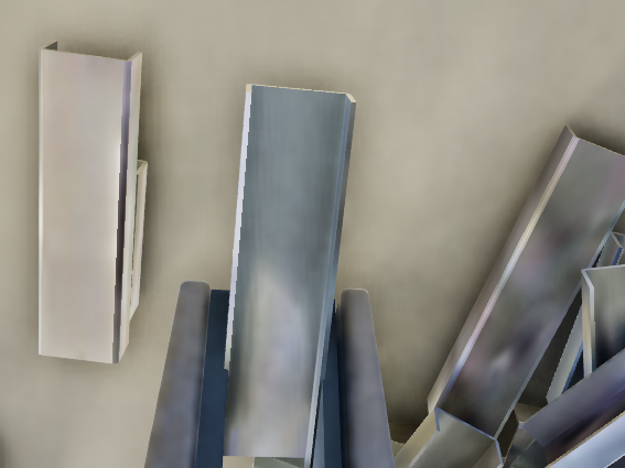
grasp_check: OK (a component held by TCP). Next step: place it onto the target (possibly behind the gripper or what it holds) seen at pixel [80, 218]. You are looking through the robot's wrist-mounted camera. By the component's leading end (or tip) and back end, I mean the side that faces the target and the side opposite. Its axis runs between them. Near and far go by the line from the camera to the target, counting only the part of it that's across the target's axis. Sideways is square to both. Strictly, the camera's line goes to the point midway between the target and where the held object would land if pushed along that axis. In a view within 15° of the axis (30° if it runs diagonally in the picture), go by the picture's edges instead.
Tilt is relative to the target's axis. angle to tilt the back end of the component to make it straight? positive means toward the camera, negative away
-8°
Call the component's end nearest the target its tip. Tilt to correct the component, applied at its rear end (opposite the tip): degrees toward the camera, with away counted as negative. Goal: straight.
-8°
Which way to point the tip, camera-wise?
Toward the camera.
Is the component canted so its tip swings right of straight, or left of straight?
Left
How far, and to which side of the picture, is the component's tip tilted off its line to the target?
4° to the left
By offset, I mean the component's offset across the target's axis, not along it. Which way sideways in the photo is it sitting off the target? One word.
right
